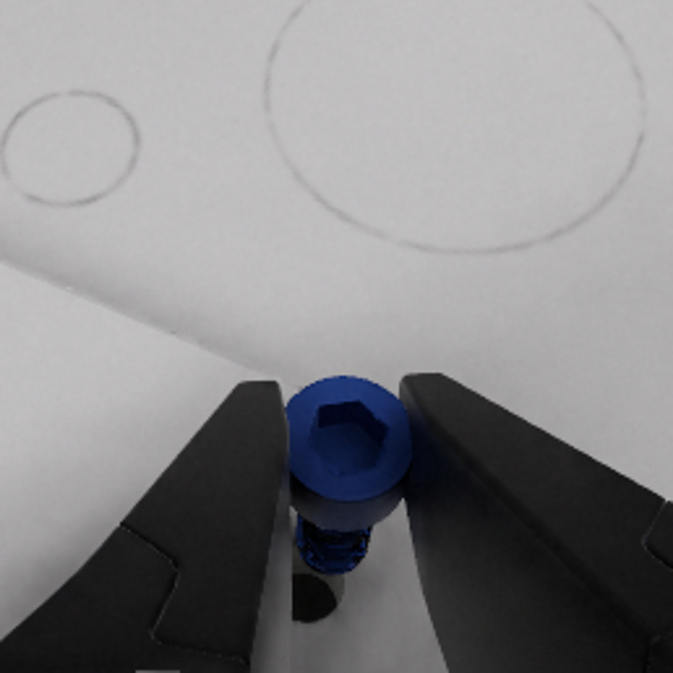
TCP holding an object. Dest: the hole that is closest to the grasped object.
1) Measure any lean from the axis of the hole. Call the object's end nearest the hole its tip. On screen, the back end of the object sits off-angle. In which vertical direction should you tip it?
Down
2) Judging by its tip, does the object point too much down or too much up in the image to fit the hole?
down
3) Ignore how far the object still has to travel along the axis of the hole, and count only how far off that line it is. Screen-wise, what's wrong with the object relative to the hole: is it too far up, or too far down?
It's too far up on the screen.
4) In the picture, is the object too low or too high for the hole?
It's too high in the picture.
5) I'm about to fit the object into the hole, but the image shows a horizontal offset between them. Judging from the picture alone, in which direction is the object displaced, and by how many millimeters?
Right, 3.0 mm.
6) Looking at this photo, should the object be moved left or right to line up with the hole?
It should be moved left.
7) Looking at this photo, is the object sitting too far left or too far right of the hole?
It's sitting too far right.
